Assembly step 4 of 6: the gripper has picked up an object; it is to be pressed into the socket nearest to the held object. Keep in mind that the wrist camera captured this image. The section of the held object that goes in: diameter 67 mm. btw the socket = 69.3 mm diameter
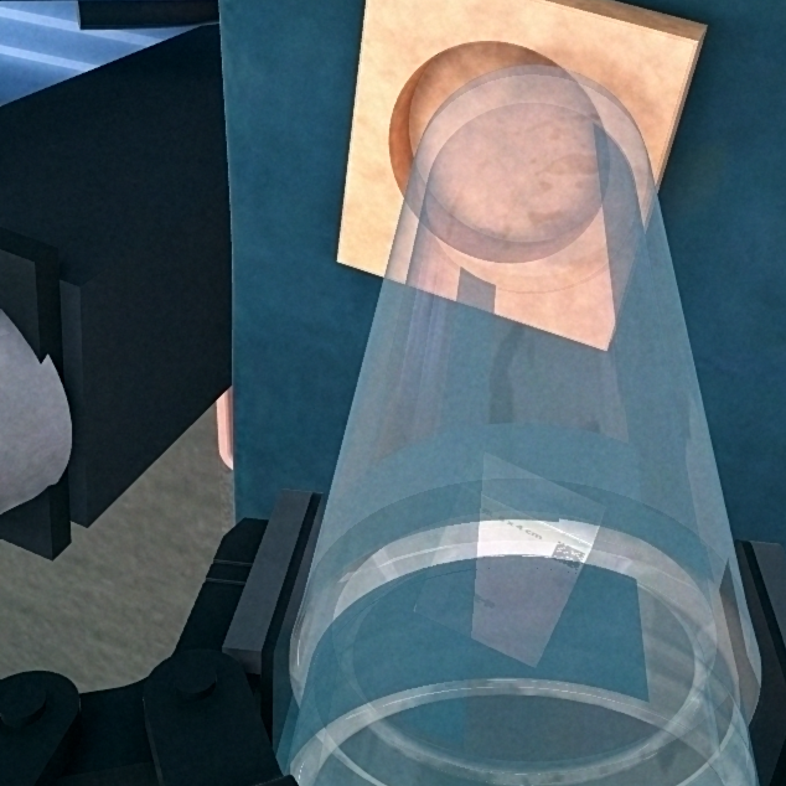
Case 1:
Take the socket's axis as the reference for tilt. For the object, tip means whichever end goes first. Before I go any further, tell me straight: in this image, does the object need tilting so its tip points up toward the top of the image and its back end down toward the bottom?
No

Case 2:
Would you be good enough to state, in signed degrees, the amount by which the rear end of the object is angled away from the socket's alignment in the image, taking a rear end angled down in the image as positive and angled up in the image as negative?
+4.2°

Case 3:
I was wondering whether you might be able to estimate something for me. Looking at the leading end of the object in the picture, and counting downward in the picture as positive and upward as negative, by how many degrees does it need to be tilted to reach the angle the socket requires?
+4.2°

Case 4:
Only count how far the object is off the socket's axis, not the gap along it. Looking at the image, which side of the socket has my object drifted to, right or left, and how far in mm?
Right, 14.2 mm

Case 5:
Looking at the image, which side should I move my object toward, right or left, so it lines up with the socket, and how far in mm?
Left, 14.2 mm

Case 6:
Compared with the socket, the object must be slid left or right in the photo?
Left

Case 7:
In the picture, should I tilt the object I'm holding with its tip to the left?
No

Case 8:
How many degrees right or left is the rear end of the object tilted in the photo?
15.5° right.

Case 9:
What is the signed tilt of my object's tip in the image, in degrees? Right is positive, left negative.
-15.5°
